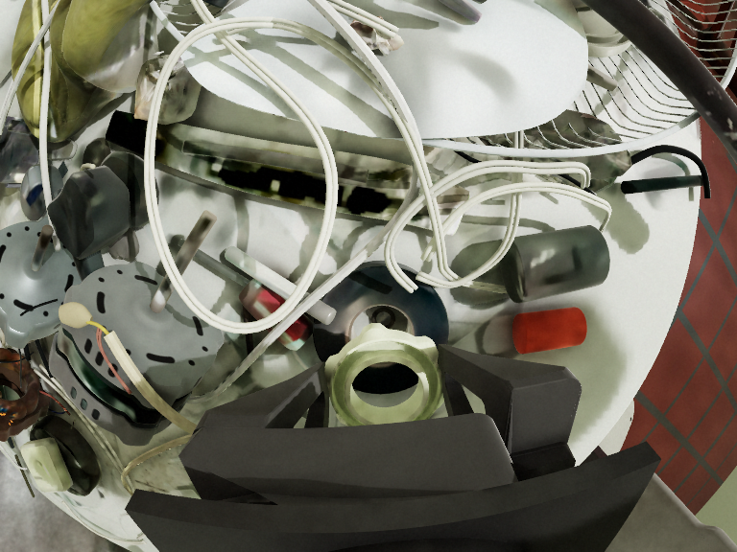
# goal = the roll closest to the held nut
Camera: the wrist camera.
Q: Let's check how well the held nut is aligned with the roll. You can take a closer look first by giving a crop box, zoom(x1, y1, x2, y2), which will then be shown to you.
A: zoom(270, 220, 550, 500)
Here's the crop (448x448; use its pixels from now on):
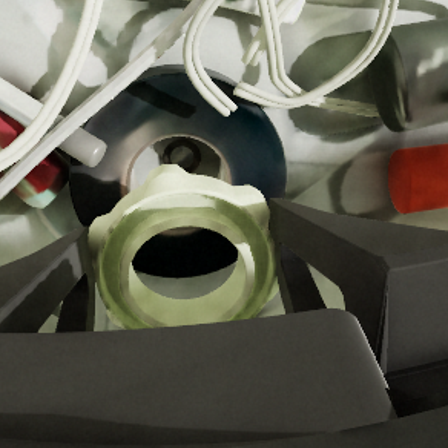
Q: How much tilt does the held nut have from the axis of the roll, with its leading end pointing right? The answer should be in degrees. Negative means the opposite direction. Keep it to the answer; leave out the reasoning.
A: 0
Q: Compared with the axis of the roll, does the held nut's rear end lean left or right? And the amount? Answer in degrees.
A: 0°
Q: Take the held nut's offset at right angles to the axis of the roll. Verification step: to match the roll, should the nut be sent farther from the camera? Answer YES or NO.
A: NO
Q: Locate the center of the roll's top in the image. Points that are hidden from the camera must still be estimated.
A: [179, 183]
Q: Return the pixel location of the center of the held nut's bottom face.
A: [184, 253]
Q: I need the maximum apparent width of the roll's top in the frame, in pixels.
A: 220
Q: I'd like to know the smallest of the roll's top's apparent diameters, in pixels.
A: 204
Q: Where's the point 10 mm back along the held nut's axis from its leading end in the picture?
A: [186, 271]
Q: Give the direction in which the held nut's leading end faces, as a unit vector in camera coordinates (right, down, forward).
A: [0.00, -0.20, 0.98]
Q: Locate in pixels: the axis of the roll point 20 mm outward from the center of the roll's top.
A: [181, 205]
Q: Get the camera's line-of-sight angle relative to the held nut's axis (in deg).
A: 28
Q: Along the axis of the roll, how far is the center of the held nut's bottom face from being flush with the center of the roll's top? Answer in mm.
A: 42.8 mm
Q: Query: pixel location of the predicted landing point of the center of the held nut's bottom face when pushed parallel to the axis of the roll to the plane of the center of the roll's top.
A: [179, 197]
